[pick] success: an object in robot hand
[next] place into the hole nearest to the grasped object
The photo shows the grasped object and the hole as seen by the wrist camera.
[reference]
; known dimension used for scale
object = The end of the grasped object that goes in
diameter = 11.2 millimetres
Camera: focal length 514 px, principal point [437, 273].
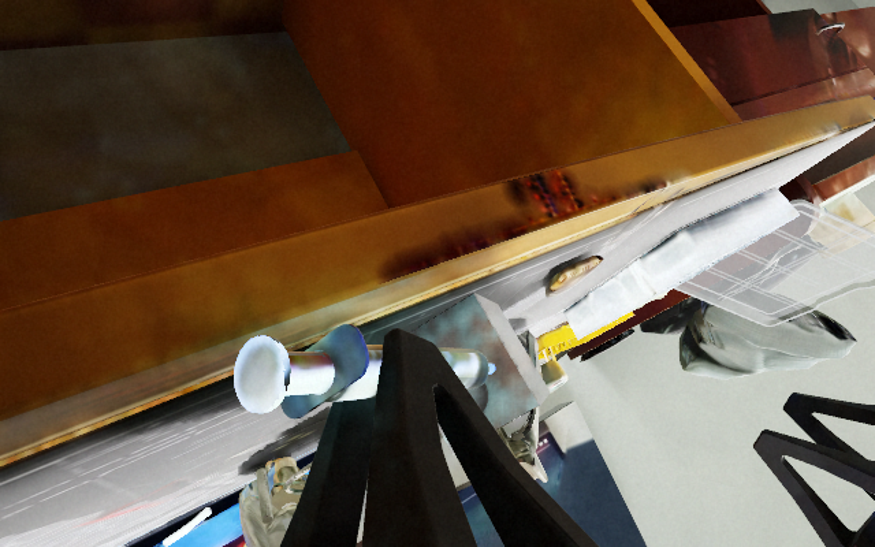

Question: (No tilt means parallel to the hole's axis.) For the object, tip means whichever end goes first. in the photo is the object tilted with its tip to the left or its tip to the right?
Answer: right

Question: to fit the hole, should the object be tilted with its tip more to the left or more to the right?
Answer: left

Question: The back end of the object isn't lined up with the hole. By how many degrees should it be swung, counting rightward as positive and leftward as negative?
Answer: +16°

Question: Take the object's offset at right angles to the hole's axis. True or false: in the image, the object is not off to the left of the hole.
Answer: True

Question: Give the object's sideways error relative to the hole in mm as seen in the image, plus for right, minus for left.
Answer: +9.7 mm

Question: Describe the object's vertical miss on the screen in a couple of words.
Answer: Too far up
